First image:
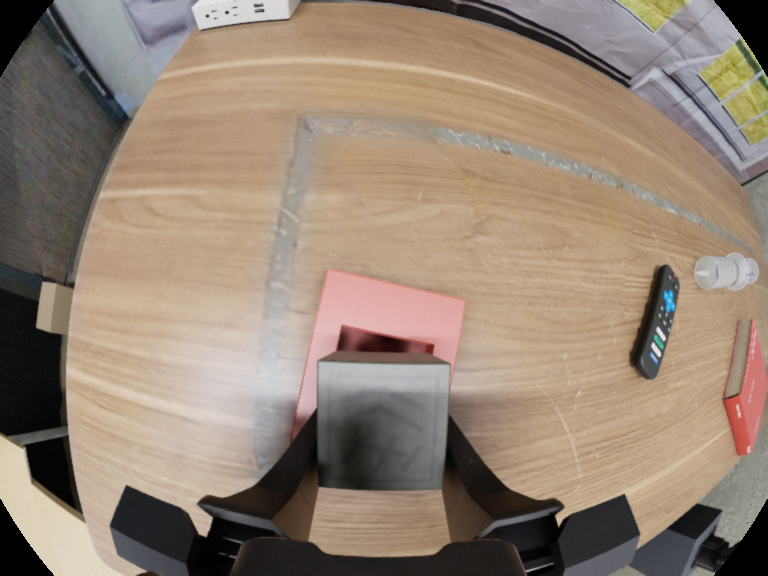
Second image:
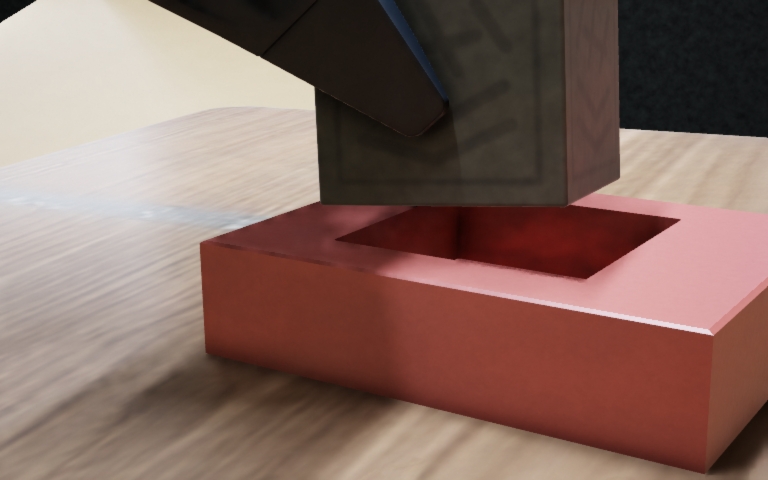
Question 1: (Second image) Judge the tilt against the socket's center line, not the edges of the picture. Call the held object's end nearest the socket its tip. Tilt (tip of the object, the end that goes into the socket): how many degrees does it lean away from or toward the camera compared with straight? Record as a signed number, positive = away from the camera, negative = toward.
-6.6°

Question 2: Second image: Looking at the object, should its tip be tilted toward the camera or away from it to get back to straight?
away

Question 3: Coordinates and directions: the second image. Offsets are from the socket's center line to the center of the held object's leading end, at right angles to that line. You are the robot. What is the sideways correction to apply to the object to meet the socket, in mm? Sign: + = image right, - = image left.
+8.1 mm

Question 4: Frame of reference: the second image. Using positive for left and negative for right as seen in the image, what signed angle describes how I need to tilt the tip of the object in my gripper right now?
2.4°

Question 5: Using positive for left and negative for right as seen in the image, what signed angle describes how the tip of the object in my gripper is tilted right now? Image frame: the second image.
-2.4°

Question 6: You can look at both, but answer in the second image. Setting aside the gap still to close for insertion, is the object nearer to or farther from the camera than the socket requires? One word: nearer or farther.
farther

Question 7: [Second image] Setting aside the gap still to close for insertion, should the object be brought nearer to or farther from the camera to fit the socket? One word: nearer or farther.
nearer
